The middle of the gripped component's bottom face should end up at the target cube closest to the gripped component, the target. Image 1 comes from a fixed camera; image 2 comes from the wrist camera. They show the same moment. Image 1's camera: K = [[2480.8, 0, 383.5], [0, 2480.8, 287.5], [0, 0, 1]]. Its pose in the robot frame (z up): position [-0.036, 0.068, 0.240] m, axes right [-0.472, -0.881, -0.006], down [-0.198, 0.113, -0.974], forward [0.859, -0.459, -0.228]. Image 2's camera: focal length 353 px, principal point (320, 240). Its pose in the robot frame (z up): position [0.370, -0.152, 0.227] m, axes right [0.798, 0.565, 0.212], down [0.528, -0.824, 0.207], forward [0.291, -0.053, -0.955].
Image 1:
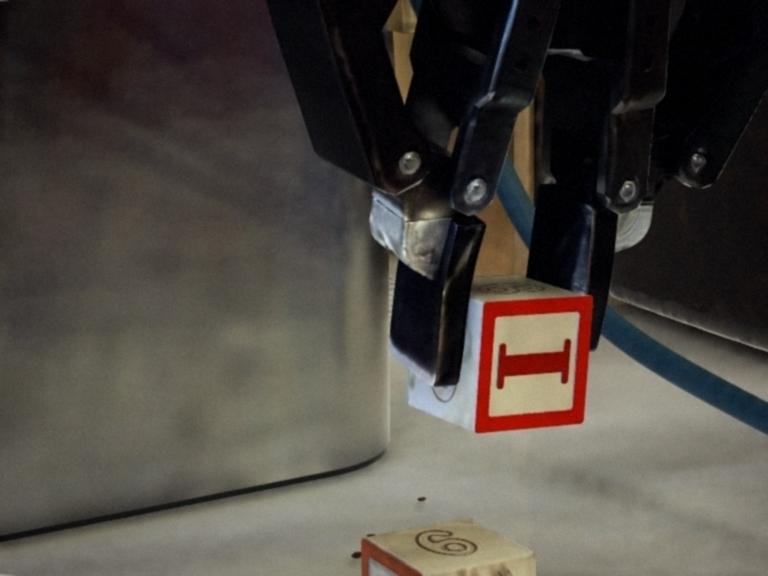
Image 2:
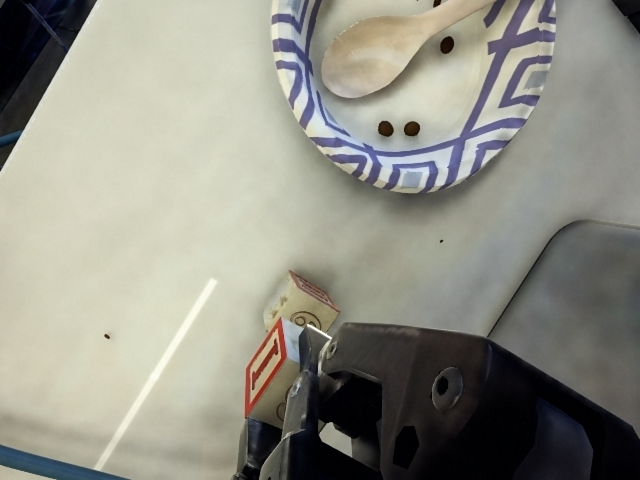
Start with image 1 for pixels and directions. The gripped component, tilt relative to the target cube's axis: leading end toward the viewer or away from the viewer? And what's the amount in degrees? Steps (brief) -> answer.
If it were straight, the gripped component would be seen about 74° from end-on
It's seen about 78° from end-on
Its tail end leans 78 - 74 = 4° away from the viewer, so its leading end points toward the viewer
Answer: toward, 4°
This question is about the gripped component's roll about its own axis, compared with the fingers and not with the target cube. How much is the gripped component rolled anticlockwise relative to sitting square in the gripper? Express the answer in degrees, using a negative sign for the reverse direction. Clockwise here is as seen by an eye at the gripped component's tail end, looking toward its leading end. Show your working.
Across its leading end, its midline runs from (438, 419) to (547, 409)
Square in the fingers, that would run from (439, 419) to (546, 409)
So it's rolled about 2° clockwise
Answer: -2
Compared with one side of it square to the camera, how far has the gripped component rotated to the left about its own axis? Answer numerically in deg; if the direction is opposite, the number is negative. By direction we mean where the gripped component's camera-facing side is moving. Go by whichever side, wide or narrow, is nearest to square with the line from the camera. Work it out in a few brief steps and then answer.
Across its leading end, its midline runs from (438, 419) to (547, 409)
Square to the camera, that would run from (429, 410) to (558, 418)
So it's rolled about 33° to the right
Answer: -33
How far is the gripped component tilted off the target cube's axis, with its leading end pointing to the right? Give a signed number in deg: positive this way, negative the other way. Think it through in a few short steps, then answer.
Leading end at (493, 414)
20 mm back along its center line: (498, 328)
If it were straight, that would be at (494, 329)
The difference has a component of 4.3 px to the right
At about 4.41 px/mm, that's 4.3 / 4.41 = 1.0 mm
Its tail end leans asin(1.0 / 20) = 3° that way, so its leading end points to the left
Answer: -3
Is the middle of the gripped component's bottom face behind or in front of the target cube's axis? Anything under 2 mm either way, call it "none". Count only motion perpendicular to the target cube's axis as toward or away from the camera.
in front
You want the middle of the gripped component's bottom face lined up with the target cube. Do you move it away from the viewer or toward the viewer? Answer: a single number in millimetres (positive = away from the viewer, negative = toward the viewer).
4.5
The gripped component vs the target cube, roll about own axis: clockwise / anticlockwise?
anticlockwise
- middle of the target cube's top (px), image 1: (447, 544)
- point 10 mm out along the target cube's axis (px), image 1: (447, 504)
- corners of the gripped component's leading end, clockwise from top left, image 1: (404, 404), (511, 396), (585, 424), (474, 434)
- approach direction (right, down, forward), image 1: [0.01, 0.97, 0.23]
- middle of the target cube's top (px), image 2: (304, 322)
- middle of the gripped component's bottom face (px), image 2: (291, 356)
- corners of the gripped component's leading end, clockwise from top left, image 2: (280, 315), (336, 344), (301, 393), (244, 368)
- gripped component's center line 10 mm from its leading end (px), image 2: (294, 369)
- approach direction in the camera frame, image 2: [-0.21, -0.21, 0.96]
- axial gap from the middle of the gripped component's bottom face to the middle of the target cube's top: 33.0 mm
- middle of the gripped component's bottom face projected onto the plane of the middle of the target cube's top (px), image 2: (283, 324)
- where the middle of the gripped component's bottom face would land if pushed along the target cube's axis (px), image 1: (493, 551)
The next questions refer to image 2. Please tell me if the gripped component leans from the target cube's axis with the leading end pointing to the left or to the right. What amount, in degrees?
right, 2°
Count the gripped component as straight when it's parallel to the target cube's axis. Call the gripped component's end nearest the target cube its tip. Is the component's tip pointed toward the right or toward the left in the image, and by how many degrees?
Toward the right, 2°
